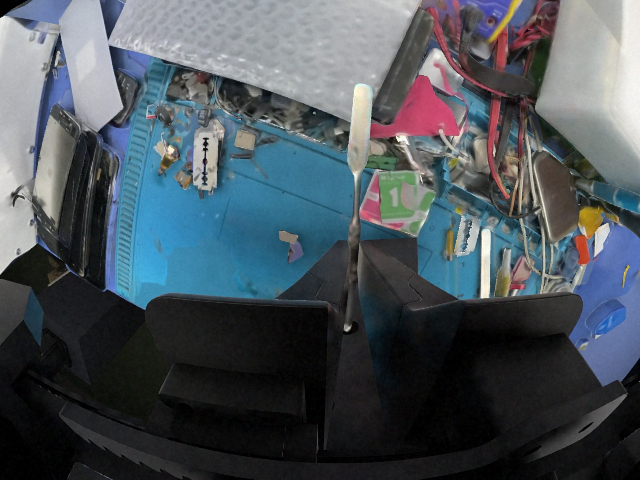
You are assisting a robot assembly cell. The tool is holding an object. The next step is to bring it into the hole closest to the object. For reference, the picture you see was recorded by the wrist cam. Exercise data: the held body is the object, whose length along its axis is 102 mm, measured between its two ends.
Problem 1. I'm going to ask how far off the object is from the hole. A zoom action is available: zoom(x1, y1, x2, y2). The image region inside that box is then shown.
zoom(300, 270, 400, 370)
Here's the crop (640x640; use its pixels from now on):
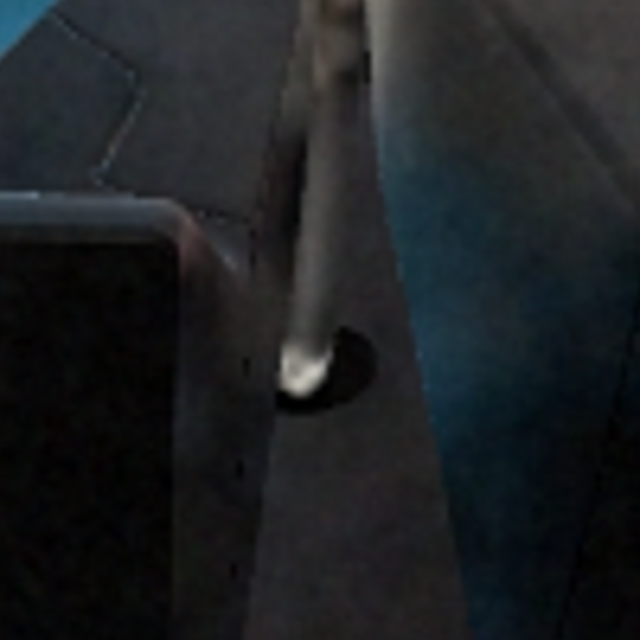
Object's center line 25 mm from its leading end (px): [324, 99]
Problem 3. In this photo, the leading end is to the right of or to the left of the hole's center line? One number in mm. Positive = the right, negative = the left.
-0.9
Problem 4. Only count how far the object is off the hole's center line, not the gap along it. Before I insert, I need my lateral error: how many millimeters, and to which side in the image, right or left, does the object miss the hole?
0.9 mm, left
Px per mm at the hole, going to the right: 13.7
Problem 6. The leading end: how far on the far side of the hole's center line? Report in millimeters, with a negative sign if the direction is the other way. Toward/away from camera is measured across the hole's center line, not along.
-2.1
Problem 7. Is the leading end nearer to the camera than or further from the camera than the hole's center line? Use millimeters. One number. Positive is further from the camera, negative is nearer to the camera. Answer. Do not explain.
-2.1
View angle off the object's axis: 46°
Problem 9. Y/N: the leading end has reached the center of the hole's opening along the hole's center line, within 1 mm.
Yes
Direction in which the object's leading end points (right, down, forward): [-0.01, 0.89, 0.45]
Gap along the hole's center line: 1.0 mm
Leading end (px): [298, 377]
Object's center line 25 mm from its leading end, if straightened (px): [248, 83]
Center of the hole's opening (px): [309, 368]
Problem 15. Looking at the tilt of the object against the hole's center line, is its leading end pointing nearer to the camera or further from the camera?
Further
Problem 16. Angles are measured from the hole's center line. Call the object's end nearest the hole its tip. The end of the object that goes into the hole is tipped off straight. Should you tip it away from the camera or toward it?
toward
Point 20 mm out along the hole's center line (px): [272, 141]
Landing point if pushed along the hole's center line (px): [299, 388]
